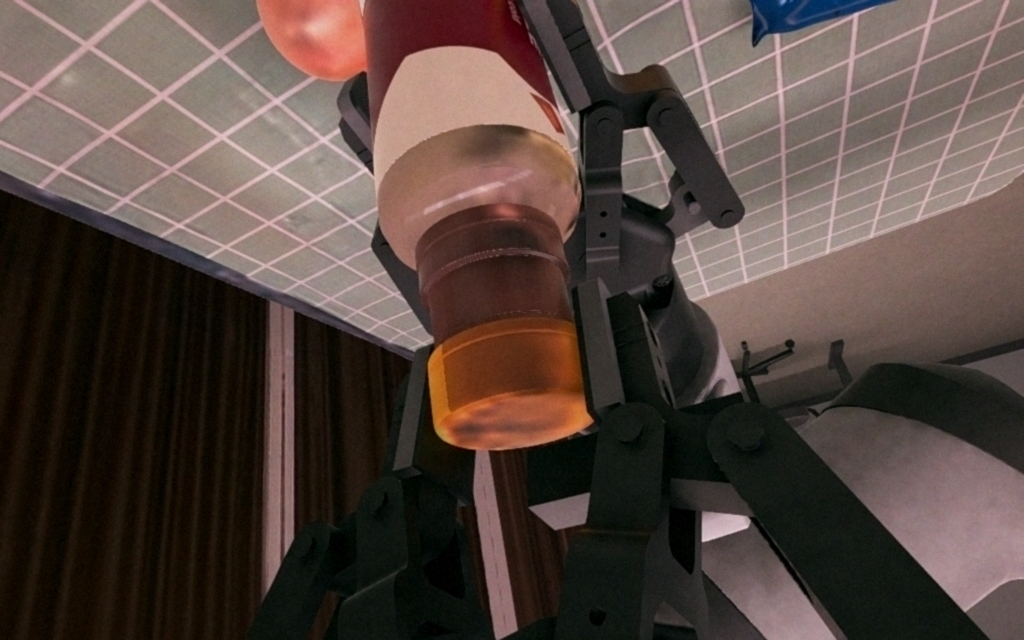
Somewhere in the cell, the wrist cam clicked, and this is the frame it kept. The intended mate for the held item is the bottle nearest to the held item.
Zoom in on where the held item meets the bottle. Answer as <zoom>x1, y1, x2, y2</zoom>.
<zoom>380, 270, 630, 520</zoom>
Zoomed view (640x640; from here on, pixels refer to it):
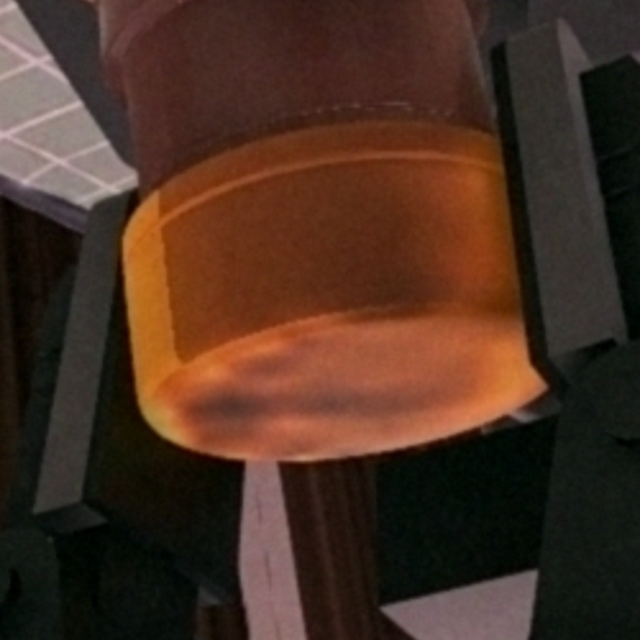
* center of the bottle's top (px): [323, 191]
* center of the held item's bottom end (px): [336, 227]
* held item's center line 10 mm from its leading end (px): [351, 326]
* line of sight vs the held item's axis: 65°
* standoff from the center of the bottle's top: 4 mm
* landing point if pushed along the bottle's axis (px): [328, 190]
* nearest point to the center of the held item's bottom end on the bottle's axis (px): [330, 228]
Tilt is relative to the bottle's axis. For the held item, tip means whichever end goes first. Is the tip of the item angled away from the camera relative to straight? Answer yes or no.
yes
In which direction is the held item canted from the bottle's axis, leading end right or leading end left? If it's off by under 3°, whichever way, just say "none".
none
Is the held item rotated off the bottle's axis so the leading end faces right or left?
right
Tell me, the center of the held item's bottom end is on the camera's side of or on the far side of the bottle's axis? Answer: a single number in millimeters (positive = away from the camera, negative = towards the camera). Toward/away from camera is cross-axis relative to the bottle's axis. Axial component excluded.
0
